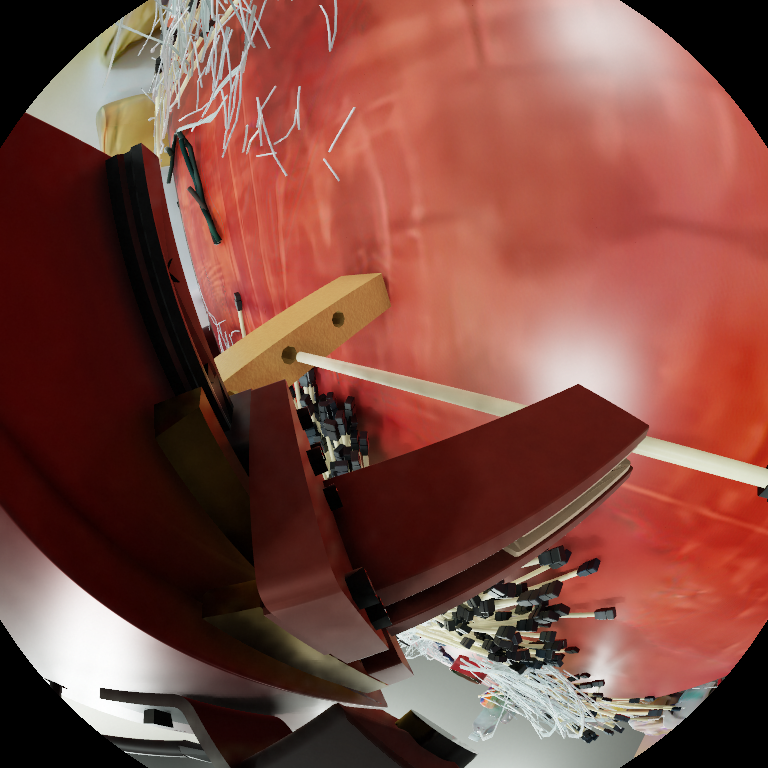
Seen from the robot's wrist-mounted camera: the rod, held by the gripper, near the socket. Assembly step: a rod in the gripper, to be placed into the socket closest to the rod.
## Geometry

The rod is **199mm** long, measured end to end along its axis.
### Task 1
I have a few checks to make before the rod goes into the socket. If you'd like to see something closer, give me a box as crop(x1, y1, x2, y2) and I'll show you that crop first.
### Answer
crop(250, 320, 350, 420)
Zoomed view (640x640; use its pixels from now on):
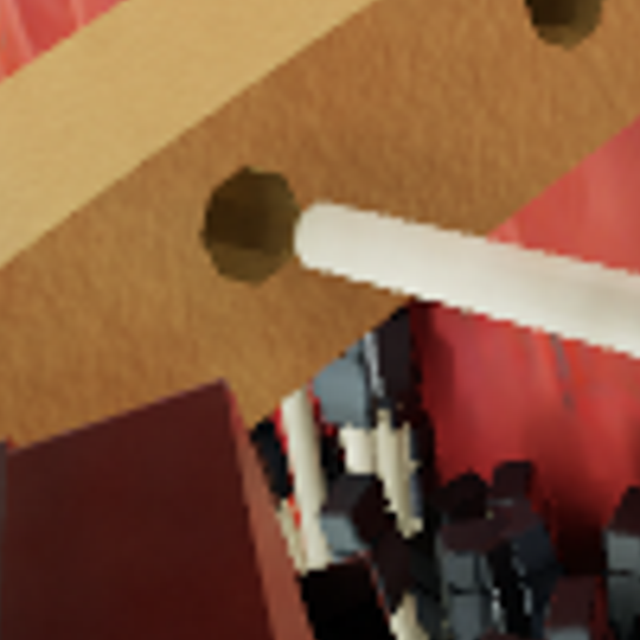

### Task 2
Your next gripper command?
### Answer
Move the rod 2 mm towards the camera. Then guide it straight in.
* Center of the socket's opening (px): x=251, y=225
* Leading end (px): x=322, y=235
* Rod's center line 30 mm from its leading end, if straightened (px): x=593, y=292
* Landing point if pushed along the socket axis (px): x=269, y=224
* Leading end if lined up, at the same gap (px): x=305, y=237
